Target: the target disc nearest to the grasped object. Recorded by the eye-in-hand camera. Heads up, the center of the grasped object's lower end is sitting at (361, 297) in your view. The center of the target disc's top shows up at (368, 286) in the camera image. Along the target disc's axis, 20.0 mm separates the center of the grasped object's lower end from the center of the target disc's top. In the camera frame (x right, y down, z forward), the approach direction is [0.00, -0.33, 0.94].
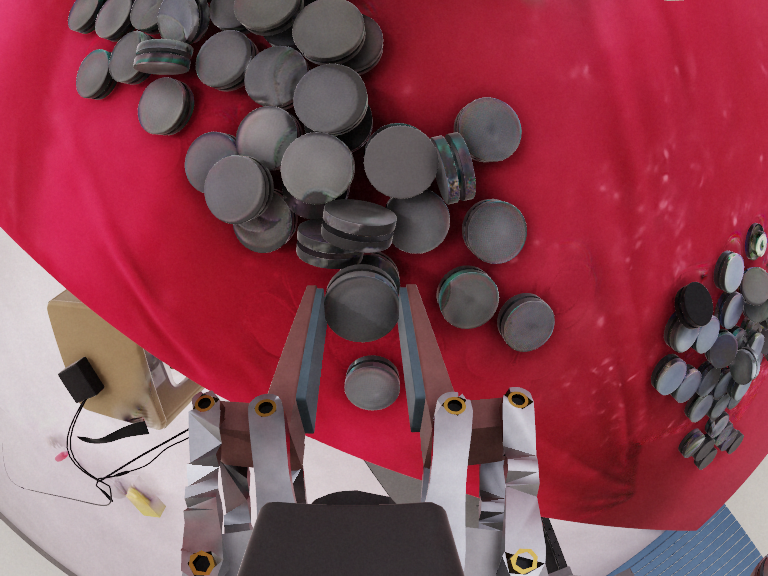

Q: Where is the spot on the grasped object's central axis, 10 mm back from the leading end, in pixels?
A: (361, 307)
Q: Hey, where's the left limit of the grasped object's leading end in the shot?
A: (325, 293)
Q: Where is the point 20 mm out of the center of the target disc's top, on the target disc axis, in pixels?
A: (366, 300)
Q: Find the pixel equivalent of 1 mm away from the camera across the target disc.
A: 1.8
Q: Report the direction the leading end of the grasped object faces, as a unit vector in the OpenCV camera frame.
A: [-0.06, -0.44, 0.90]
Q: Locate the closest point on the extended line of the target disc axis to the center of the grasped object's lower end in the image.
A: (366, 300)
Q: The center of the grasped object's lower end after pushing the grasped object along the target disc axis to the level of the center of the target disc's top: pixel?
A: (364, 283)
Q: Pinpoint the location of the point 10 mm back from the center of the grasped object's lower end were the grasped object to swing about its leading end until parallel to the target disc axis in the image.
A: (360, 305)
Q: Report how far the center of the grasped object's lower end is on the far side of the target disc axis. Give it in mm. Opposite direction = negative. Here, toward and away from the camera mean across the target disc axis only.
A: -1.3
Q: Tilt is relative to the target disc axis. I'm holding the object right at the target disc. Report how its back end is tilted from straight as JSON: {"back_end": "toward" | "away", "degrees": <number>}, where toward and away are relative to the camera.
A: {"back_end": "away", "degrees": 6.4}
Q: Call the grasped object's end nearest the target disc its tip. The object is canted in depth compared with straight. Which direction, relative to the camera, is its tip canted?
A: Toward the camera
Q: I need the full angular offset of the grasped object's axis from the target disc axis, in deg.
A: 7.6°
